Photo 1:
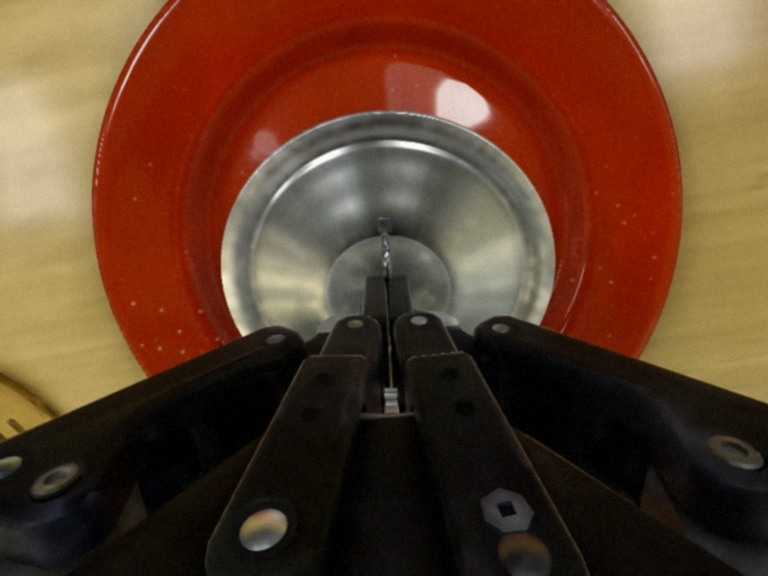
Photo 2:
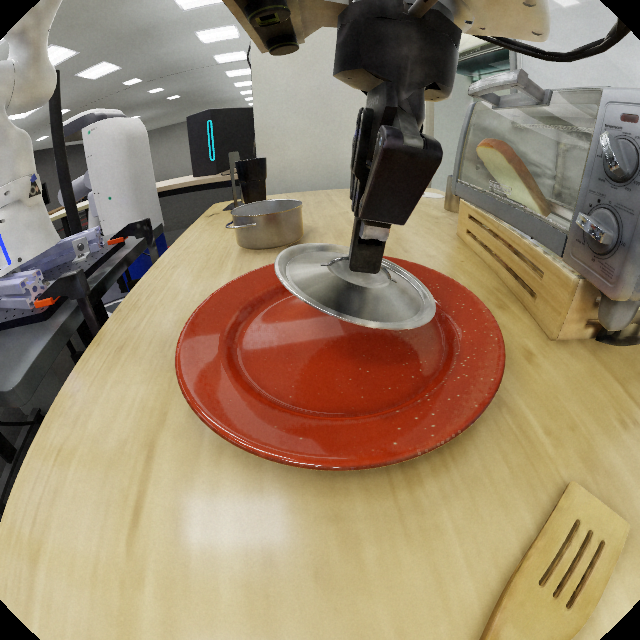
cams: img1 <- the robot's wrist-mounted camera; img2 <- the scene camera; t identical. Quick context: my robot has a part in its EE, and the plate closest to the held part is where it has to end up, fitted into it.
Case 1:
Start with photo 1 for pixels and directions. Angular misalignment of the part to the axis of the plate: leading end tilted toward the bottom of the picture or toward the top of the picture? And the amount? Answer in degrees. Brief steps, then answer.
Leading end at (387, 283)
20 mm back along its center line: (388, 310)
If it were straight, that would be at (387, 294)
The difference has a component of 16.4 px toward the bottom of the picture
At about 2.92 px/mm, that's 16.4 / 2.92 = 5.6 mm
Its back end leans asin(5.6 / 20) = 16° that way, so its leading end points toward the top of the picture
So: up, 16 degrees

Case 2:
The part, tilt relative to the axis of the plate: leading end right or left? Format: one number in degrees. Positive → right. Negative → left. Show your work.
Leading end at (387, 283)
20 mm back along its center line: (388, 310)
If it were straight, that would be at (387, 294)
The difference has a component of 0.7 px right
At about 3.0 px/mm, that's 0.7 / 3.0 = 0.2 mm
Its back end leans asin(0.2 / 20) = 1° that way, so its leading end points left
So: -1

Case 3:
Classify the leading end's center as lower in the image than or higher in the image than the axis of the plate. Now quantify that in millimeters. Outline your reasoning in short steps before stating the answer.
Leading end at (387, 283), plate at (386, 243)
Gap along the axis ≈ 25.3 mm
Pushed straight in, it lands at (387, 273)
Its miss has a component of 29.6 px toward the bottom of the picture
Scale that way ≈ 2.27 px/mm
Offset = 29.6 / 2.27 = 13.0 mm
So: lower, 13.0 mm

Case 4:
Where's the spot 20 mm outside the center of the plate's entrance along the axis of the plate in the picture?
(386, 247)

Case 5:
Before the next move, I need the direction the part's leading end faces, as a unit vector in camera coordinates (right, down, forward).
[-0.01, -0.46, 0.89]

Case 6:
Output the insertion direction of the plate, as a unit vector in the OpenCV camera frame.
[0.01, -0.19, 0.98]

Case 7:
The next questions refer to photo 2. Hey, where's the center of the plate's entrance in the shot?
(339, 312)

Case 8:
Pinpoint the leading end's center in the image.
(356, 282)

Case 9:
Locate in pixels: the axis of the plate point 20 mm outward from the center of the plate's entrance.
(338, 289)

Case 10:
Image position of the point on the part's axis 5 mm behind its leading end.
(358, 276)

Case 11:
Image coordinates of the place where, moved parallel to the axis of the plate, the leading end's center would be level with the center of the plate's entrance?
(355, 311)

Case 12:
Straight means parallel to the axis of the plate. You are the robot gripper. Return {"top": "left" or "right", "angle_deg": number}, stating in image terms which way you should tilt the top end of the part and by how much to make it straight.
{"top": "left", "angle_deg": 16}

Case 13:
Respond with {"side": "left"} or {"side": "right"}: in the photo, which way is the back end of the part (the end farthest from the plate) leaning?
{"side": "right"}
